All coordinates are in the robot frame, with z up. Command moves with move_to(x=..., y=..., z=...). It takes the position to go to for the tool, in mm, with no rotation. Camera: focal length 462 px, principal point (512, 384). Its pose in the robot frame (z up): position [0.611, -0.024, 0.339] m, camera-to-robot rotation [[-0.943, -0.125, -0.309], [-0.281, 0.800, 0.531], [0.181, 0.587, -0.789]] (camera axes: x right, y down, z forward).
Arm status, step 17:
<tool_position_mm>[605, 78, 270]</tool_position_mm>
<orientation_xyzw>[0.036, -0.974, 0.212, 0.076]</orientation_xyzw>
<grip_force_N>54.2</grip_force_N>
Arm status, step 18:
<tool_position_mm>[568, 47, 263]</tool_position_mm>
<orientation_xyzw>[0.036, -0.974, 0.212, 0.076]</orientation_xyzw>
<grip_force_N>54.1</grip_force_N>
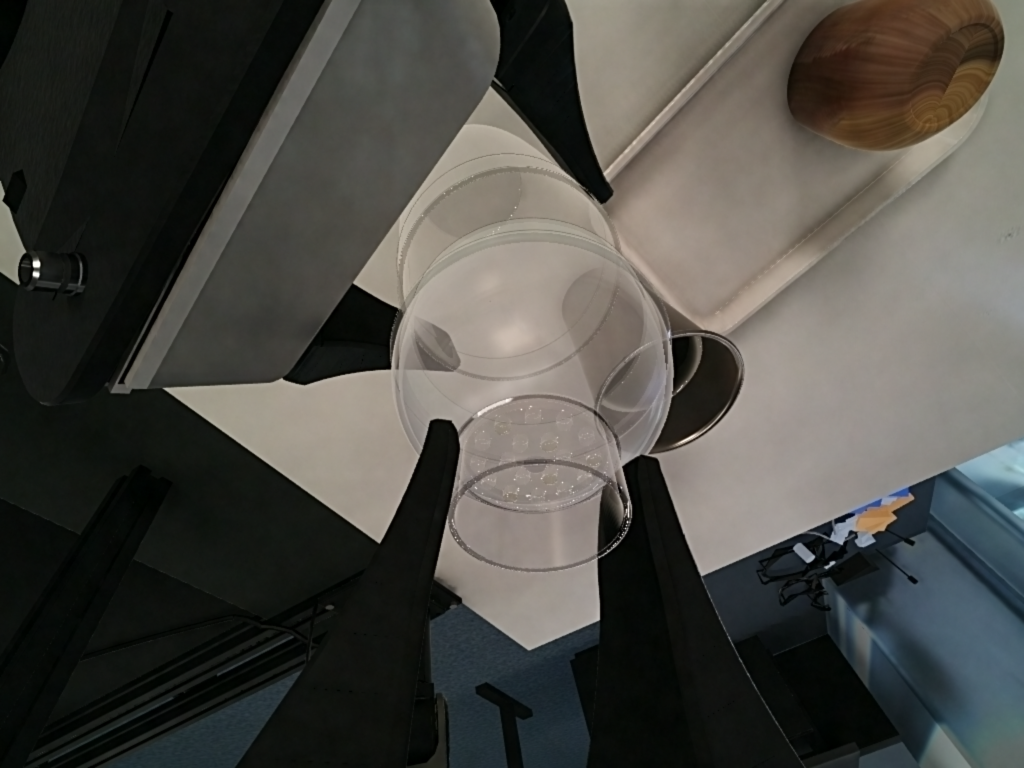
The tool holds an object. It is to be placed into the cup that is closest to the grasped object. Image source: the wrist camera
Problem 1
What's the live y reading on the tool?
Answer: 47 mm
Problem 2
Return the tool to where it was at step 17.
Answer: move_to(x=605, y=78, z=270)
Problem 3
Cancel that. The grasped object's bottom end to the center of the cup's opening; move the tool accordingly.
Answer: move_to(x=570, y=41, z=238)
